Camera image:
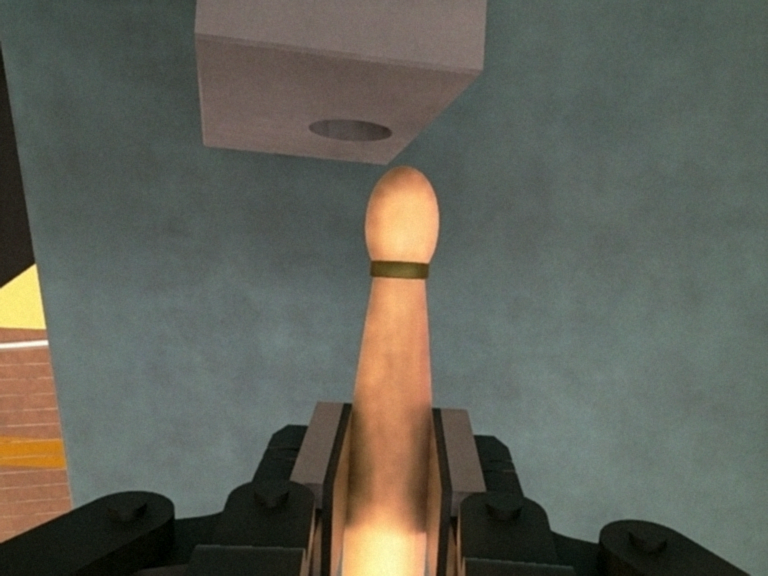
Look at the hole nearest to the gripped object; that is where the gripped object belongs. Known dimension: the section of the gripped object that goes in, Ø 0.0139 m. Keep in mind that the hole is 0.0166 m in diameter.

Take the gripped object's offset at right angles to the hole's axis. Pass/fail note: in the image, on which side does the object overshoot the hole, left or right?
Right
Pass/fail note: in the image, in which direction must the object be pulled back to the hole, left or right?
Left
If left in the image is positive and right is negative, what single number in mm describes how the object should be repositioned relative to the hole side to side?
+10.9 mm
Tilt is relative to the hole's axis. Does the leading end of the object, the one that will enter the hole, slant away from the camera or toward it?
toward
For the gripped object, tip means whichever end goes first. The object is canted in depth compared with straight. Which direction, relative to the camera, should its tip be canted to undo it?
Away from the camera
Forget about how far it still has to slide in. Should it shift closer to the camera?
No
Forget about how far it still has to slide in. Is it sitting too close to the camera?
Yes
